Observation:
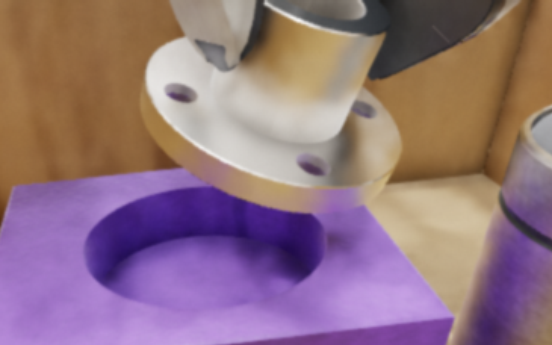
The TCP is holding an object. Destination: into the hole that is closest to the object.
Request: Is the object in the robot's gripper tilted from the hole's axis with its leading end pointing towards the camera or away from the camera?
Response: away

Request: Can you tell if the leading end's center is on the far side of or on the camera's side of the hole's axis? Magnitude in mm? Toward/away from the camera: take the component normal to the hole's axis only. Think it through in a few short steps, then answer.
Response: Leading end at (267, 128), hole at (203, 238)
Gap along the axis ≈ 25.8 mm
Pushed straight in, it lands at (263, 236)
Its miss has a component of 0.4 px towards the camera
Scale that way ≈ 2.02 px/mm
Offset = 0.4 / 2.02 = 0.2 mm
So: camera's side, 0.2 mm

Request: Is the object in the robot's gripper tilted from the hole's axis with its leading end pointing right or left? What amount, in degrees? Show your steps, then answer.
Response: Leading end at (267, 128)
20 mm back along its center line: (303, 30)
If it were straight, that would be at (270, 20)
The difference has a component of 31.2 px right
At about 5.39 px/mm, that's 31.2 / 5.39 = 5.8 mm
Its back end leans asin(5.8 / 20) = 17° that way, so its leading end points left
So: left, 17°

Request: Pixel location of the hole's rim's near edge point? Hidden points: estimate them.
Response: (198, 309)

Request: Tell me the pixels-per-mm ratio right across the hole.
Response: 4.0

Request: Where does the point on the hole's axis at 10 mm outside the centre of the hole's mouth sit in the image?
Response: (201, 199)
